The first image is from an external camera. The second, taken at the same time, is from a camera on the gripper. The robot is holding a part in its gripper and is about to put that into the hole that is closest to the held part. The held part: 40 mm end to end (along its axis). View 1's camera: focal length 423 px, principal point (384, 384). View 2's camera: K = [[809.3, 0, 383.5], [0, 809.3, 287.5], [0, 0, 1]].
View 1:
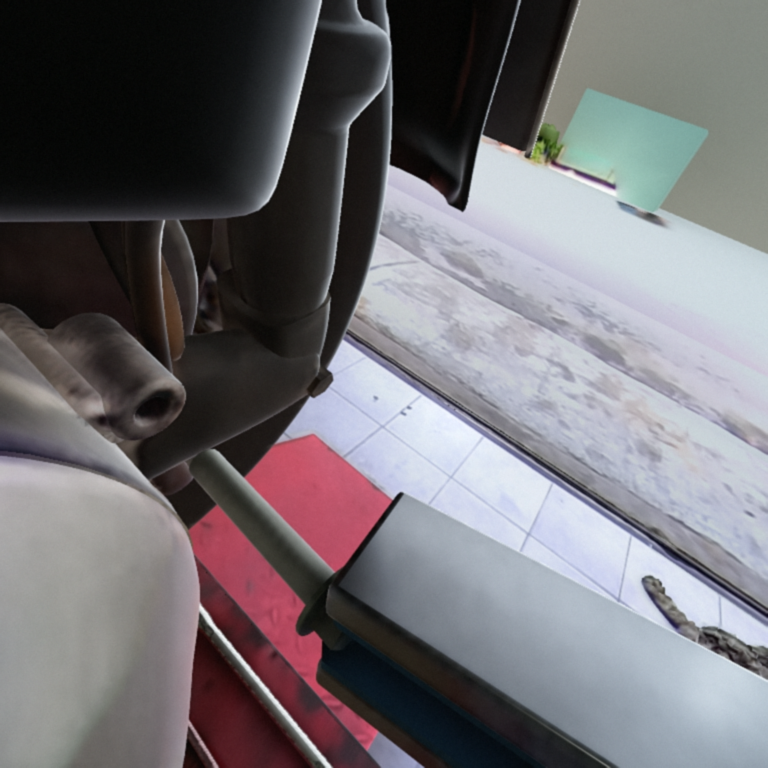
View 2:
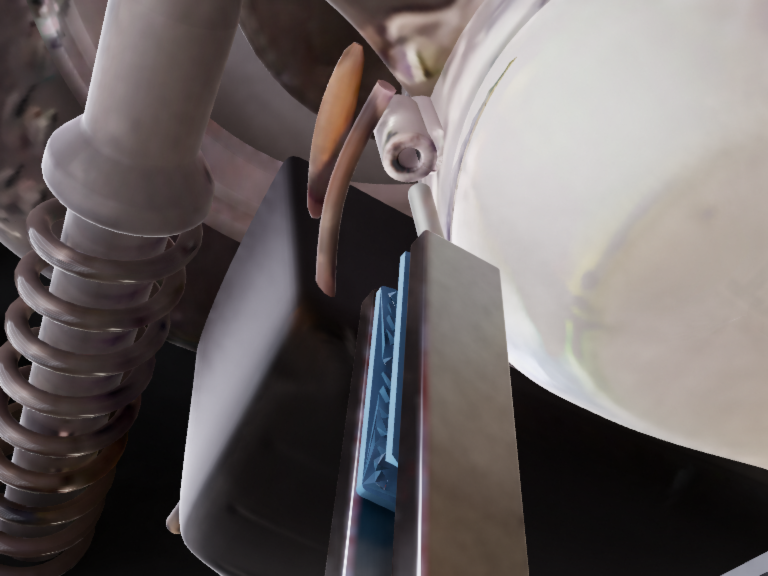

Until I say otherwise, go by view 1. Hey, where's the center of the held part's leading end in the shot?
(202, 460)

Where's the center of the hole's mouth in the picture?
(152, 411)

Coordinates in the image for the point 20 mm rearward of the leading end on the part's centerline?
(269, 533)

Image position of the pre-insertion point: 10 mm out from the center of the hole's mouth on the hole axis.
(182, 442)

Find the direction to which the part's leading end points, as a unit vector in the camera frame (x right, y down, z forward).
[-0.73, -0.50, 0.45]

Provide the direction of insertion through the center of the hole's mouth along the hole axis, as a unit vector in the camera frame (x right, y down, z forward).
[-0.76, -0.56, 0.34]

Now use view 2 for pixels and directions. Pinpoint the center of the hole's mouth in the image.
(410, 159)

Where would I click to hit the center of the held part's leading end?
(419, 190)

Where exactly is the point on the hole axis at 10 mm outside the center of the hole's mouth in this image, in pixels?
(416, 178)

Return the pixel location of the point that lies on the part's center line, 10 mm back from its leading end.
(425, 216)

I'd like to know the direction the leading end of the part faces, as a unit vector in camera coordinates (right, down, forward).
[-0.14, -0.71, 0.69]

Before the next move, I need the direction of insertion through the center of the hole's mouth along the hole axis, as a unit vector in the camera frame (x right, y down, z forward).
[-0.13, -0.62, 0.78]

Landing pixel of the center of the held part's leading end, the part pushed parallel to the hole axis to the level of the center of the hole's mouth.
(409, 159)

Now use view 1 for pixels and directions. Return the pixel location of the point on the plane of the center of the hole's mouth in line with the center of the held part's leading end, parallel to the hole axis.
(152, 410)

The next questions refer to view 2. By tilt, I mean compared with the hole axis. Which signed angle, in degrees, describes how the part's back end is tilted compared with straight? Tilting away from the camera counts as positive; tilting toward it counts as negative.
+7°

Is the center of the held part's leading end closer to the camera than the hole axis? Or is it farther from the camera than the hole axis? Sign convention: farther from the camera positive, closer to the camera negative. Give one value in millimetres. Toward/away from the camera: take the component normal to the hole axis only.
0.1

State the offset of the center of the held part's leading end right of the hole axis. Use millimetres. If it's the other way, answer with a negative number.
-0.3
